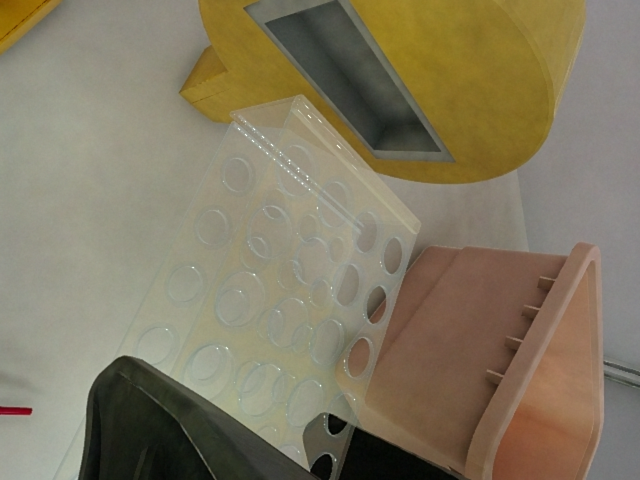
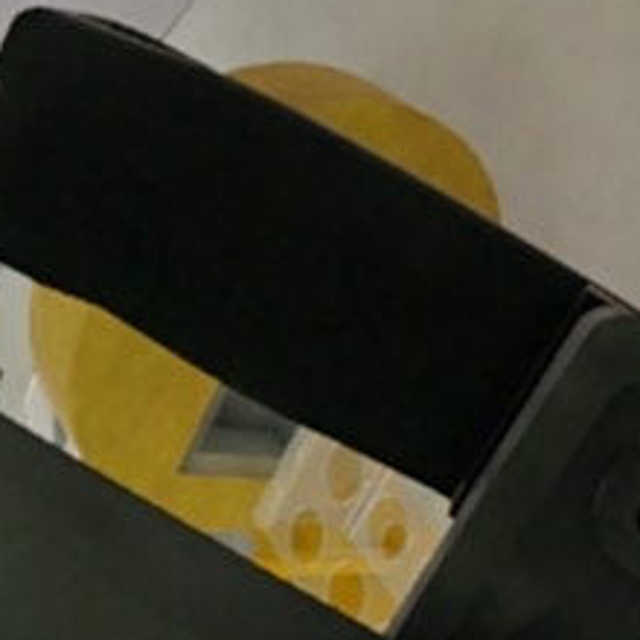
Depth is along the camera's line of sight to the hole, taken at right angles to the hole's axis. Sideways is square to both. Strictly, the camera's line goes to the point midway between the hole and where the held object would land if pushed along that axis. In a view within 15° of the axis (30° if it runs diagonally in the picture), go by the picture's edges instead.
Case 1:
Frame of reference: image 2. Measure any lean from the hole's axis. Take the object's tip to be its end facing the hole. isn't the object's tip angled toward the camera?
no
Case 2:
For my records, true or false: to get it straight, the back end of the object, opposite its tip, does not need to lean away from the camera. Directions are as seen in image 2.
False
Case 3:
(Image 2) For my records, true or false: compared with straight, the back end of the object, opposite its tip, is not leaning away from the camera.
True
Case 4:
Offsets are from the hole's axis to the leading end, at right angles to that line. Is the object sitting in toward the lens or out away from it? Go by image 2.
in
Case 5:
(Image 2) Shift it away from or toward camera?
Away
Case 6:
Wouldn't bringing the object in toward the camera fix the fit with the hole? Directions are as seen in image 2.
No
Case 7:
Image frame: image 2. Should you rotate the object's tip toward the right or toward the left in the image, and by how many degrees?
Toward the left, 3°
